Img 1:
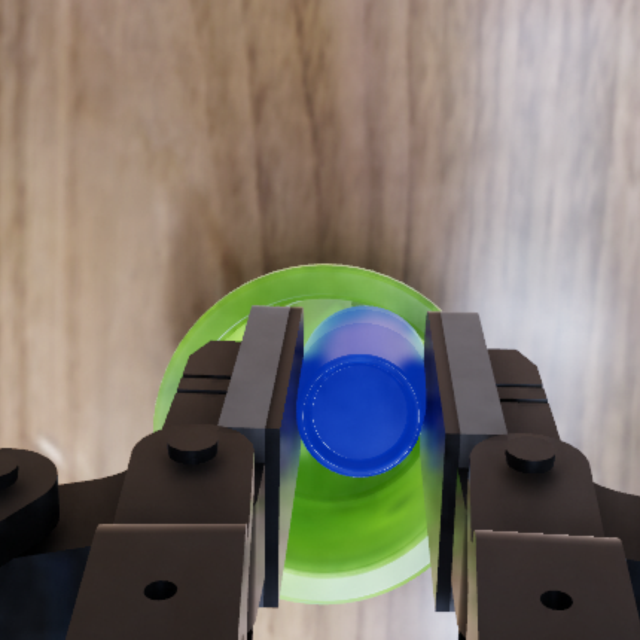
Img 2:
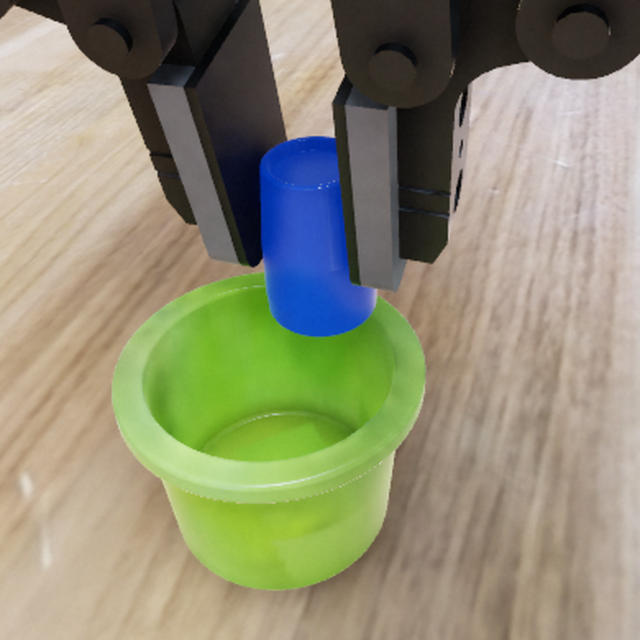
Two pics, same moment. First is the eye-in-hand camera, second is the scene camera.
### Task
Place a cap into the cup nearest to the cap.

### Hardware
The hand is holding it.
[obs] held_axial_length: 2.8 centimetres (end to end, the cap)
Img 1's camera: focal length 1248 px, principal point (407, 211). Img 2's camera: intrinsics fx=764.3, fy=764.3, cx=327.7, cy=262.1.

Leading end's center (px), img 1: (364, 367)
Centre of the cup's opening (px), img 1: (324, 436)
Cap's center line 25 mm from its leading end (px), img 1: (360, 410)
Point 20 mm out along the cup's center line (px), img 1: (317, 469)
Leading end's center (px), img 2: (322, 300)
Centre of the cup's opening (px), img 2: (269, 360)
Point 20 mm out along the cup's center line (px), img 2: (259, 262)
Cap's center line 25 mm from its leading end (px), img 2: (313, 176)
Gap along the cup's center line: 5.1 mm
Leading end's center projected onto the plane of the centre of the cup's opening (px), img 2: (323, 323)
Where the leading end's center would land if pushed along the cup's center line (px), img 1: (365, 361)
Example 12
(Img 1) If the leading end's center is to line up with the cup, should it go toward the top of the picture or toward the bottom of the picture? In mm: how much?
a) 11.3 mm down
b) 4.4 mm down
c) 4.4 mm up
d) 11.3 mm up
a
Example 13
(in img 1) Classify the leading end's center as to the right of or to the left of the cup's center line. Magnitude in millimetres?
Right, 6.2 mm
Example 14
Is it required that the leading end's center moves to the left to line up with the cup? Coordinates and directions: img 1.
Yes
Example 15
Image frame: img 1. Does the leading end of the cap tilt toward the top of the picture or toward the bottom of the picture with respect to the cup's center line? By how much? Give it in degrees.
Up, 3°
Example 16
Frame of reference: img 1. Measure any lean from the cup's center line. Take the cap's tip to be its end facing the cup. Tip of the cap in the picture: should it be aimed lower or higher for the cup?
lower
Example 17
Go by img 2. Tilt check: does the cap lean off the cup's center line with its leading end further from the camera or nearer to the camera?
Further
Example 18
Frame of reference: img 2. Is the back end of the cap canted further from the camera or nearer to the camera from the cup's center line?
Nearer
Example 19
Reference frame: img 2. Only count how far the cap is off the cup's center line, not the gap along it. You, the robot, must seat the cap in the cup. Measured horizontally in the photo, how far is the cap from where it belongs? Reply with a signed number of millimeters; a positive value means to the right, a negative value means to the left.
+9.7 mm
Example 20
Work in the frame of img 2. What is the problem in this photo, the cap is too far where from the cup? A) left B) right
B
